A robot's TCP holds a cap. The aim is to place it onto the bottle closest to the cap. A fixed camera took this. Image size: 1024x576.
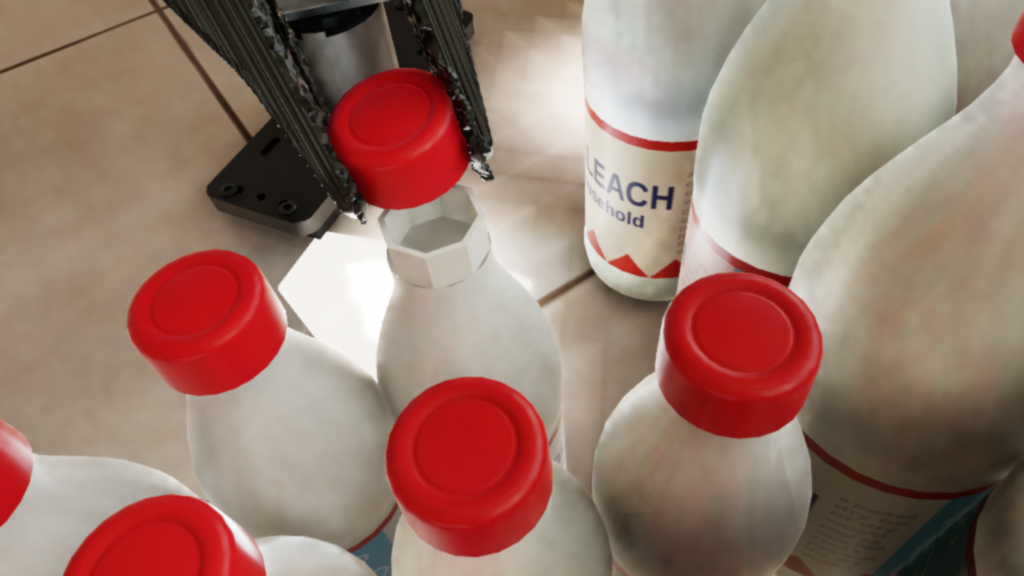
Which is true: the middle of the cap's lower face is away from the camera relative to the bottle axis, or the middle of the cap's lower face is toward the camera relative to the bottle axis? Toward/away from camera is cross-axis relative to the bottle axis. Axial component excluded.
Away
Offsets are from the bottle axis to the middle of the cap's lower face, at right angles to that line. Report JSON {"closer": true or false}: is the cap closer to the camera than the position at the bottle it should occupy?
{"closer": false}
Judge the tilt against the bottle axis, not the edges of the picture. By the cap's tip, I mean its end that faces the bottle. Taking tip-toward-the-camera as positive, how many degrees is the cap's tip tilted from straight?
-5 degrees
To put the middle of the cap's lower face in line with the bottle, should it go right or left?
Right
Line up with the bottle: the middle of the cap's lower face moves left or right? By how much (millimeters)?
Right, 1.3 mm
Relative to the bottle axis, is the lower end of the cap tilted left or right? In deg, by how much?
Right, 8°
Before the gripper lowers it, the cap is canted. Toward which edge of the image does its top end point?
Left
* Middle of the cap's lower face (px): (409, 157)
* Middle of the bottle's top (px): (430, 216)
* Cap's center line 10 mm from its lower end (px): (395, 127)
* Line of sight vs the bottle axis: 45°
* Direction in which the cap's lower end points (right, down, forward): [0.19, 0.50, 0.85]
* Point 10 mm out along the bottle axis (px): (422, 184)
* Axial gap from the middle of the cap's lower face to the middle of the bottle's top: 5.5 mm
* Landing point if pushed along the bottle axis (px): (414, 175)
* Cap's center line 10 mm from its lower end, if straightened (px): (400, 123)
